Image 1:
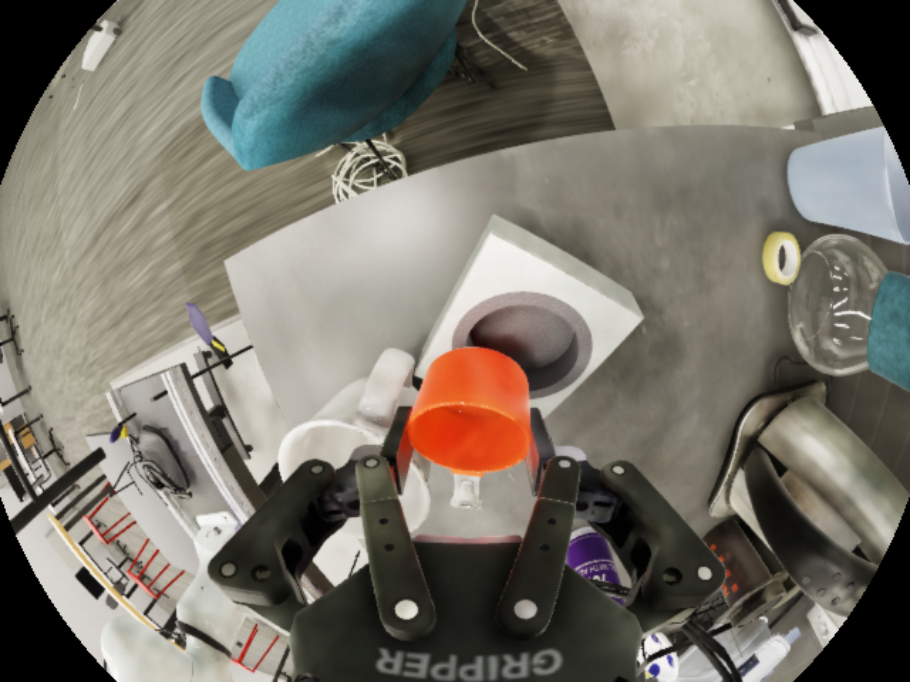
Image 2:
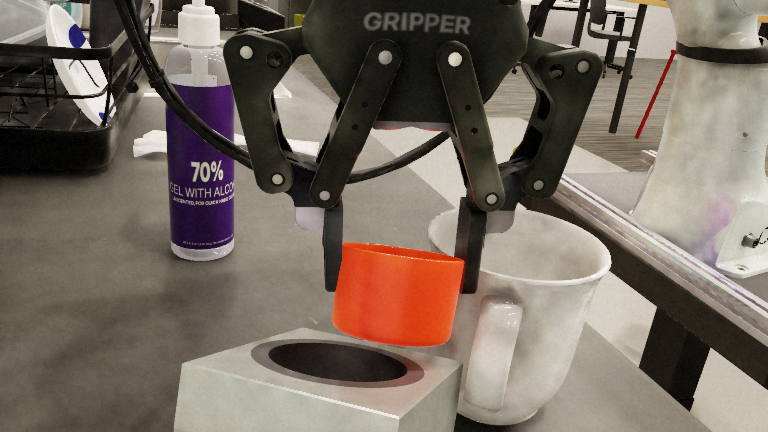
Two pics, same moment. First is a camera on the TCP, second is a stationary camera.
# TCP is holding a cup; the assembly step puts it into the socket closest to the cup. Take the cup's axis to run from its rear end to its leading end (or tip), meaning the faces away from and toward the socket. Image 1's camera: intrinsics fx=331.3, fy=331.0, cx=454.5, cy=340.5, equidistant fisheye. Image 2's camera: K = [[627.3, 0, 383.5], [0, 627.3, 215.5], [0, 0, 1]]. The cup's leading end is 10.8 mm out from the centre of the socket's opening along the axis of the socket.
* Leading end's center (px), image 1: (476, 383)
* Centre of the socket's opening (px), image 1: (522, 353)
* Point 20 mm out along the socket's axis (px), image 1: (522, 382)
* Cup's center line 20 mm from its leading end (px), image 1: (472, 415)
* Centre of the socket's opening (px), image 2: (338, 360)
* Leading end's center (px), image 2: (390, 333)
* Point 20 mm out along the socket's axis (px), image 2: (345, 311)
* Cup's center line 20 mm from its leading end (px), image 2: (396, 286)
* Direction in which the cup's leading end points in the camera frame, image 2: [-0.14, 0.99, 0.02]
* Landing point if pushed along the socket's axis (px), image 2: (386, 358)
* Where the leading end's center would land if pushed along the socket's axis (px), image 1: (478, 368)
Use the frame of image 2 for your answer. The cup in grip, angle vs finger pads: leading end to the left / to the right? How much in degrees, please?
7 deg left
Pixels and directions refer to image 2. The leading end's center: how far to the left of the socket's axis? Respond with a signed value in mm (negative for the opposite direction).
-20
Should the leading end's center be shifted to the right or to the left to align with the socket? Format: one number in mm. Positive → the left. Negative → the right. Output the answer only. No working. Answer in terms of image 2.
20
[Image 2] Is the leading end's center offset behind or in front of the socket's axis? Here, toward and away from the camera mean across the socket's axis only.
Behind
